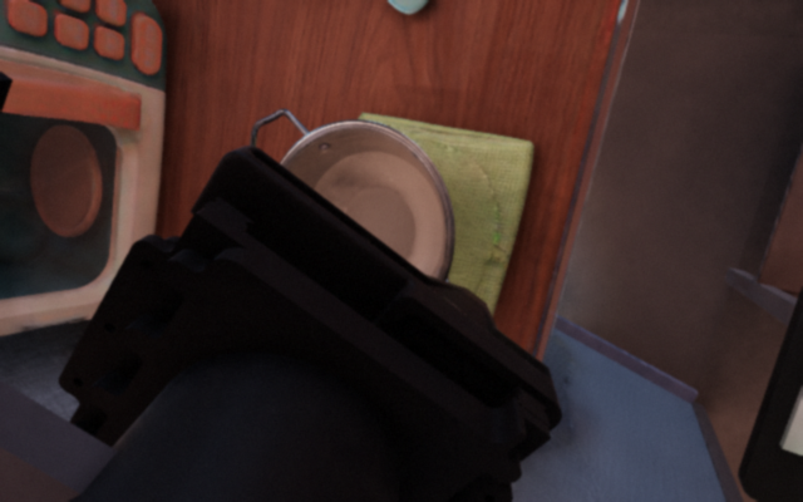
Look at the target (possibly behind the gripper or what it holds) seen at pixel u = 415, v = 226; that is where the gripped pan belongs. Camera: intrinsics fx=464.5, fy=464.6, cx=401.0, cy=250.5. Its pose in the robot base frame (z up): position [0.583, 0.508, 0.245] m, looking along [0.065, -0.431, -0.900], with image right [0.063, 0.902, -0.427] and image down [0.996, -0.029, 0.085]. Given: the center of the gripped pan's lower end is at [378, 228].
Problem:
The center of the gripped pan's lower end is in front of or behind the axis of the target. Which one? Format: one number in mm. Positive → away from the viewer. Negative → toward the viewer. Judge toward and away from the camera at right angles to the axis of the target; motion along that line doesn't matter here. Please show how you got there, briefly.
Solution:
Leading end at [378, 228], target at [415, 226]
Gap along the axis ≈ 30.0 mm
Pushed straight on, it lands at [404, 226]
Its miss has a component of 11.0 px away from the viewer
Scale that way ≈ 1.63 px/mm
Offset = 11.0 / 1.63 = 6.7 mm
So: +6.7
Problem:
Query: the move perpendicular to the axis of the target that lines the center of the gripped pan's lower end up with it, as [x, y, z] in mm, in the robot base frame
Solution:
[0.2, 6.8, 0.0]
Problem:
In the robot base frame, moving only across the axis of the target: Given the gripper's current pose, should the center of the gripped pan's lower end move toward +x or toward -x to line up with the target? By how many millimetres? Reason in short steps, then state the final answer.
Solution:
Move toward the bottom of the picture ≈ 0.4 mm, along [1.00, 0.03, 0.00]
Move away from the viewer ≈ -6.8 mm, along [0.03, -1.00, 0.00]
x: 0.4 × 1.0 + -6.8 × 0.03 = 0.2 mm
So: +x, 0.2 mm
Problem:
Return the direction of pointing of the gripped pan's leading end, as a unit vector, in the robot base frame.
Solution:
[-0.01, -0.01, -1.00]
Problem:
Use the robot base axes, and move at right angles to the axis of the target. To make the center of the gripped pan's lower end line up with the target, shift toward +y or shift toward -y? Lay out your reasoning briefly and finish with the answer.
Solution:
Move toward the bottom of the picture ≈ 0.4 mm, along [1.00, 0.03, 0.00]
Move away from the viewer ≈ -6.8 mm, along [0.03, -1.00, 0.00]
y: 0.4 × 0.03 + -6.8 × -1.0 = 6.8 mm
So: +y
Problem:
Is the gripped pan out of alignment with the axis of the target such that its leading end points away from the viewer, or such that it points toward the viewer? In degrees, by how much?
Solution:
away, 1 degree
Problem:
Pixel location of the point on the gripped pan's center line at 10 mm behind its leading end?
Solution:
[369, 229]
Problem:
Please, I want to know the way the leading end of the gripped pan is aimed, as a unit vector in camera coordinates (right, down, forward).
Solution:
[0.42, -0.09, 0.90]
